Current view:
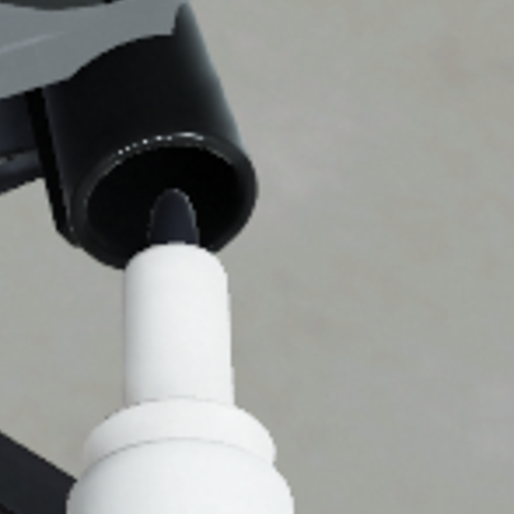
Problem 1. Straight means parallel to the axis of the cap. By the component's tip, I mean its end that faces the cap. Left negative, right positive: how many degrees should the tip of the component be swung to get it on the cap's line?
-11°
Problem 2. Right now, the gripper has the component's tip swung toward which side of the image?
Right
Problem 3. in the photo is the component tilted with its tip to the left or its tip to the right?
right
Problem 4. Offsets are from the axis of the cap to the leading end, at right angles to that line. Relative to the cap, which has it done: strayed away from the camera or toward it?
toward
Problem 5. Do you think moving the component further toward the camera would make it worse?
Yes
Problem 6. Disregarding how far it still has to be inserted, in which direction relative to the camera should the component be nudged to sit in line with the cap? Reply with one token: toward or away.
away
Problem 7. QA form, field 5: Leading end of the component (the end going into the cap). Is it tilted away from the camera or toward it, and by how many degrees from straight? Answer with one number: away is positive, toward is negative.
-3°
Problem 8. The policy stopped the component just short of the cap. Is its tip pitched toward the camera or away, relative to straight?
Its tip is pitched toward the camera.
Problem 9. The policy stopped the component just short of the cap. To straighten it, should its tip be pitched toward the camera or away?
Its tip should be pitched away from the camera.
